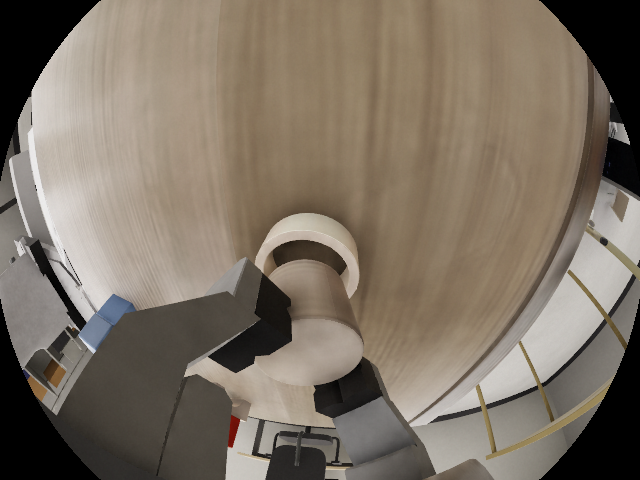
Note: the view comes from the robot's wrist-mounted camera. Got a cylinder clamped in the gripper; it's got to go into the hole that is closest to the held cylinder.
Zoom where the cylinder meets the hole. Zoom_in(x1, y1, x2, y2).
zoom_in(220, 170, 410, 360)
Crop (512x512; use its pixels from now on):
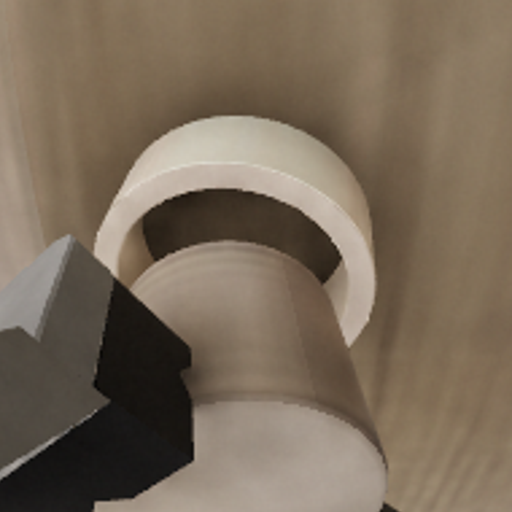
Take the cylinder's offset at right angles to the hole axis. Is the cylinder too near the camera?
No
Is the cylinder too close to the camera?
No.
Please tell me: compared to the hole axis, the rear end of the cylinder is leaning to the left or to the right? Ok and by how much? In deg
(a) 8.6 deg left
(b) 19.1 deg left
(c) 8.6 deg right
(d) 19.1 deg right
c
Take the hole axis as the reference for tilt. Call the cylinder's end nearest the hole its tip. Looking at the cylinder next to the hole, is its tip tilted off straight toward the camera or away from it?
Its tip is tilted off away from the camera.
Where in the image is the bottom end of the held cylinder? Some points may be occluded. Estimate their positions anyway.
[227, 335]
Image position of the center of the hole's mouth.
[230, 289]
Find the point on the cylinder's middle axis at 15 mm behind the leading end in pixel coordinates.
[232, 412]
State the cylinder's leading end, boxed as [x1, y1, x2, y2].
[117, 238, 334, 414]
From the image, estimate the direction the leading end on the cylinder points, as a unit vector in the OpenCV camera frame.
[-0.10, -0.38, 0.92]
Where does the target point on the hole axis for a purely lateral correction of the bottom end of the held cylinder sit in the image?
[223, 324]
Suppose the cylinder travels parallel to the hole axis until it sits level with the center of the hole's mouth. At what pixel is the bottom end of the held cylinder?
[233, 300]
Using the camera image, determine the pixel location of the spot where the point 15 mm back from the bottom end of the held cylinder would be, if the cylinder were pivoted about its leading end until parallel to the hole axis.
[209, 424]
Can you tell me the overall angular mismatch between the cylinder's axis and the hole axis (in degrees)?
13.2
